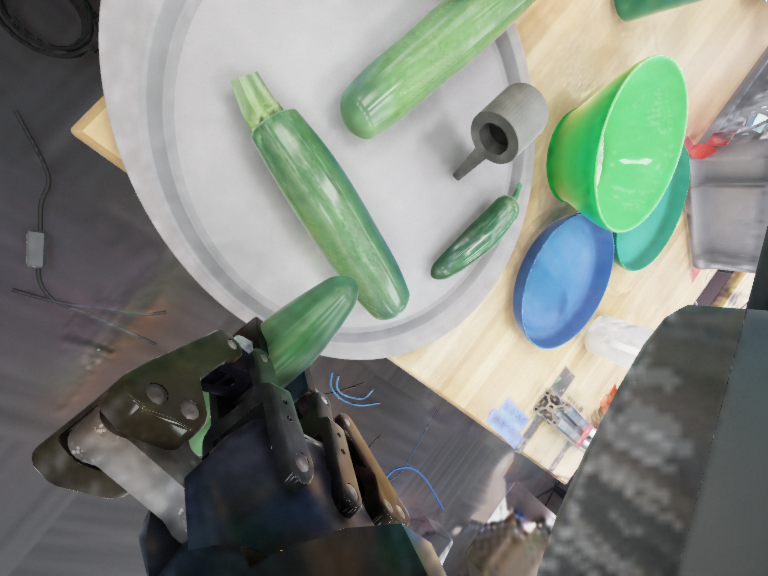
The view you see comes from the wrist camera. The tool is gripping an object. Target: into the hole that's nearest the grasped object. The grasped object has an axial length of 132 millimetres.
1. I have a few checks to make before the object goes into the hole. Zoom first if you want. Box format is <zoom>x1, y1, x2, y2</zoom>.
<zoom>170, 20, 570, 420</zoom>
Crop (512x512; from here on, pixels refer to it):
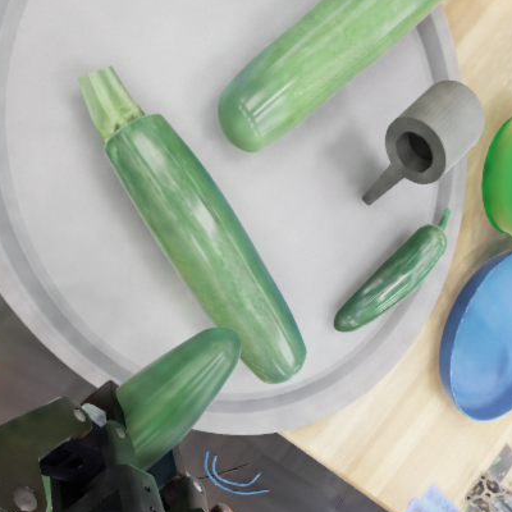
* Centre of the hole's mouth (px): (413, 152)
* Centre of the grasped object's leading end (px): (236, 332)
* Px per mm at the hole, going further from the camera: 1.4
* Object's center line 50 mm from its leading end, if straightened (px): (156, 409)
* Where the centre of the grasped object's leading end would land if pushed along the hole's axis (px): (427, 147)
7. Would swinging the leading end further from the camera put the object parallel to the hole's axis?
Yes
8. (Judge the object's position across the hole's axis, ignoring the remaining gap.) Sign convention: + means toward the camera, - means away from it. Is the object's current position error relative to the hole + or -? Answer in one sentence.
The error is +.
